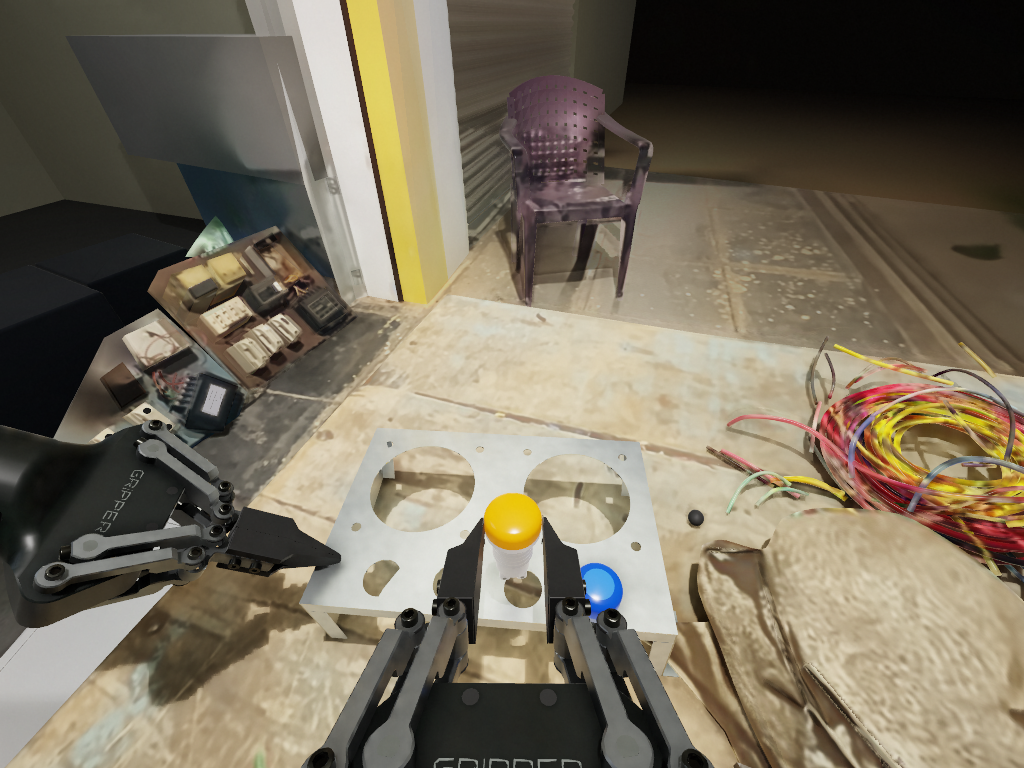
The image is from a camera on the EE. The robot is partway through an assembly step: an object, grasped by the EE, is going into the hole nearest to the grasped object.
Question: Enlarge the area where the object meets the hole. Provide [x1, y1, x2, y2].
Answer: [430, 490, 590, 650]
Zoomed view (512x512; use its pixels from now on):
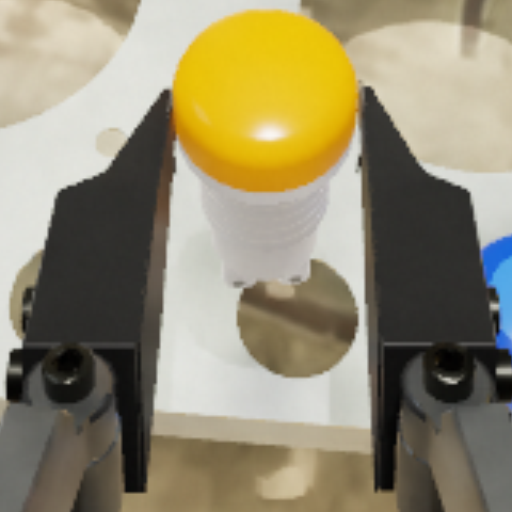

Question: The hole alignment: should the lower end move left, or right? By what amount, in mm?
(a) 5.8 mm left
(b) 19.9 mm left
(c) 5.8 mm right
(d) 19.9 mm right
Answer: c

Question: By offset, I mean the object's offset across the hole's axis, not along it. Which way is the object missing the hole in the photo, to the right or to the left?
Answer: It's missing it to the left.

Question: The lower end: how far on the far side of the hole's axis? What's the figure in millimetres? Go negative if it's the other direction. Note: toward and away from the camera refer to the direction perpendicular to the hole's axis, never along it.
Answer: -0.1

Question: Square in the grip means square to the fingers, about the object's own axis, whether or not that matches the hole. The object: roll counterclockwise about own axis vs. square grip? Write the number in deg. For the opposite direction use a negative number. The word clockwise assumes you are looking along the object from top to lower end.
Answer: 5

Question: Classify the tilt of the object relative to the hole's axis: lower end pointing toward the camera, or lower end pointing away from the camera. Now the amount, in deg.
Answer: 4° toward

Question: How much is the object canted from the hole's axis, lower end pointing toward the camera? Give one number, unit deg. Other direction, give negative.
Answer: 4

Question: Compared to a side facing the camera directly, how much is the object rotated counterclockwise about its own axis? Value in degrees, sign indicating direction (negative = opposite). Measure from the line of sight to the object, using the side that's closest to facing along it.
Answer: 5
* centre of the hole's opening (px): (297, 314)
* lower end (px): (264, 257)
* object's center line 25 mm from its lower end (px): (264, 170)
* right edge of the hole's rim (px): (358, 315)
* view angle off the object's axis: 30°
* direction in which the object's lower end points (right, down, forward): [0.00, 0.80, 0.60]
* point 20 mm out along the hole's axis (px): (298, 260)
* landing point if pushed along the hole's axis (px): (264, 314)
